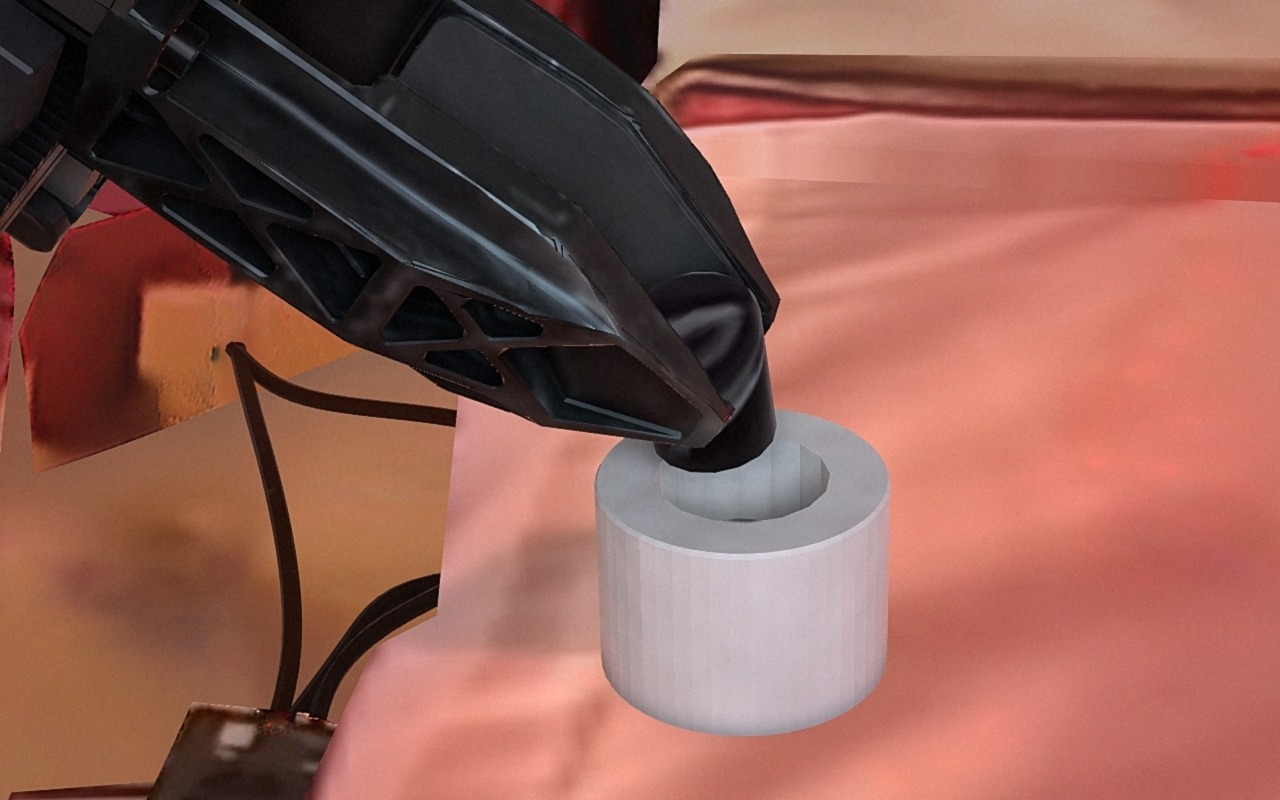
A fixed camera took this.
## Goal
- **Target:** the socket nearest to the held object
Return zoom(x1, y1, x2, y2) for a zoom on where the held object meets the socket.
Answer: zoom(520, 220, 920, 620)
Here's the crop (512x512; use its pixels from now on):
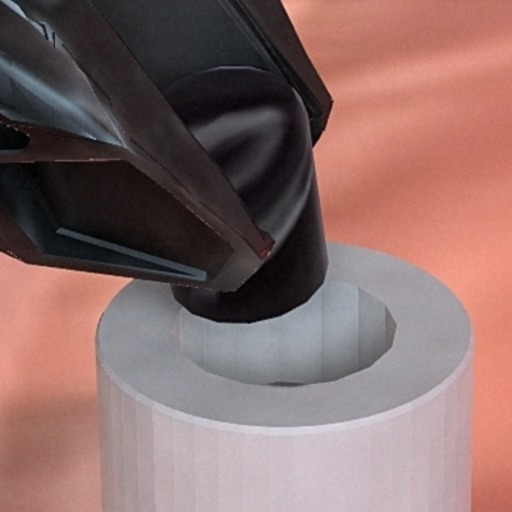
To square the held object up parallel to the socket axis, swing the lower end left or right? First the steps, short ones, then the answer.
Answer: Lower end at (248, 271)
20 mm back along its center line: (220, 97)
If it were straight, that would be at (245, 75)
The difference has a component of 24.9 px left
At about 11.31 px/mm, that's 24.9 / 11.31 = 2.2 mm
Its top leans asin(2.2 / 20) = 6° that way, so its lower end points right
Answer: left
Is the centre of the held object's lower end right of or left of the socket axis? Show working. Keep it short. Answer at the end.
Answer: Lower end at (248, 271), socket at (284, 328)
Gap along the axis ≈ 5.5 mm
Pushed straight in, it lands at (249, 323)
Its miss has a component of 35.0 px left
Scale that way ≈ 10.84 px/mm
Offset = 35.0 / 10.84 = 3.2 mm
Answer: left
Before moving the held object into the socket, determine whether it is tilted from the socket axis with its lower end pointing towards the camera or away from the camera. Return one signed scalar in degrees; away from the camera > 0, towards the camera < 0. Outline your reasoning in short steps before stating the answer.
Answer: If it were straight, the held object would be seen about 61° from end-on
It's seen about 51° from end-on
Its top leans 61 - 51 = 10° towards the camera, so its lower end points away from the camera
Answer: 10
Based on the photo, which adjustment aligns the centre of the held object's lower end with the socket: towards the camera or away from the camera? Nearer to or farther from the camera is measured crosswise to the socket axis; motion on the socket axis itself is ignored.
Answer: towards
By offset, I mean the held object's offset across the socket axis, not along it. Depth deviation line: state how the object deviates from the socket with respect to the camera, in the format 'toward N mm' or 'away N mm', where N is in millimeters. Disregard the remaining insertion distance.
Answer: away 1.0 mm
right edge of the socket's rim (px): (397, 327)
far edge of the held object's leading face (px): (246, 221)
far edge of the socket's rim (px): (283, 273)
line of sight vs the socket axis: 60°
